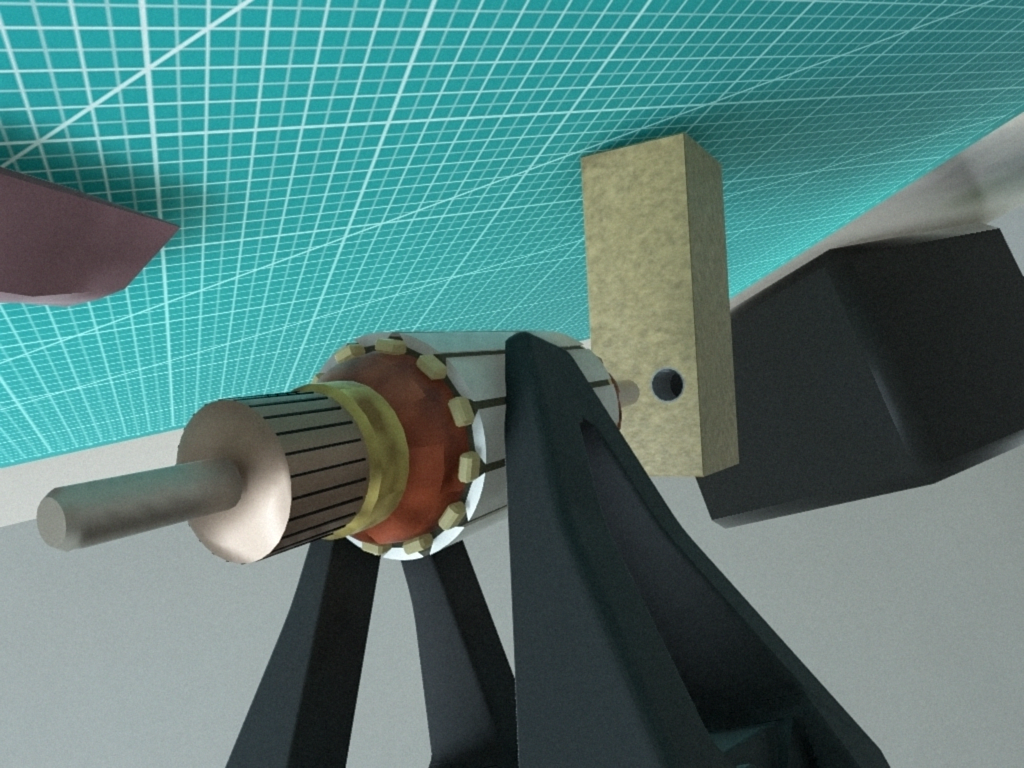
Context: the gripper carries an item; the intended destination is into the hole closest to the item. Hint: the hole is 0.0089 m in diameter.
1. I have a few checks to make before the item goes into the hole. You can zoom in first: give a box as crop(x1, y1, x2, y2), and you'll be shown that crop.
crop(580, 340, 710, 470)
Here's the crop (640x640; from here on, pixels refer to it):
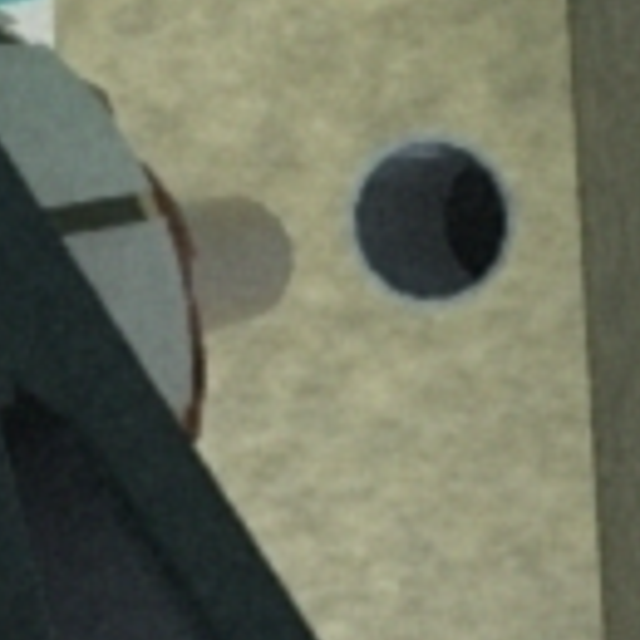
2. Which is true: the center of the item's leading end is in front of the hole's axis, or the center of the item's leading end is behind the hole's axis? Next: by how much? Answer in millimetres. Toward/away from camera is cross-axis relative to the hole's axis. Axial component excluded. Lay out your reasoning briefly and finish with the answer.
Leading end at [237, 257], hole at [430, 220]
Gap along the axis ≈ 23.2 mm
Pushed straight in, it lands at [396, 250]
Its miss has a component of 35.0 px away from the viewer
Scale that way ≈ 17.0 px/mm
Offset = 35.0 / 17.0 = 2.1 mm
Final answer: behind, 2.1 mm
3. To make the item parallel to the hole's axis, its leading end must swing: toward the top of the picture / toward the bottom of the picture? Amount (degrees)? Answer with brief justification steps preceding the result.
Leading end at [237, 257]
10 mm back along its center line: [167, 273]
If it were straight, that would be at [158, 260]
The difference has a component of 12.6 px toward the bottom of the picture
At about 20.48 px/mm, that's 12.6 / 20.48 = 0.6 mm
Its tail end leans asin(0.6 / 10) = 3° that way, so its leading end points toward the top of the picture
Final answer: down, 3°
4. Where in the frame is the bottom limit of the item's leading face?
[241, 322]
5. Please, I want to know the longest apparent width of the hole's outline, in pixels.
160 px
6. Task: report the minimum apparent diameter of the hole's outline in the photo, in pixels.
151 px
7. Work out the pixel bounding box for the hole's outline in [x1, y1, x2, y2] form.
[354, 141, 507, 299]
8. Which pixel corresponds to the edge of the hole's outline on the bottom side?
[433, 300]
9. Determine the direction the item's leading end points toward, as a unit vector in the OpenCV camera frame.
[0.48, -0.07, 0.88]
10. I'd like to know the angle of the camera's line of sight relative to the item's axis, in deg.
20°
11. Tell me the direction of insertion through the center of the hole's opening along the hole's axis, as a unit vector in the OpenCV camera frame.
[0.52, -0.01, 0.85]
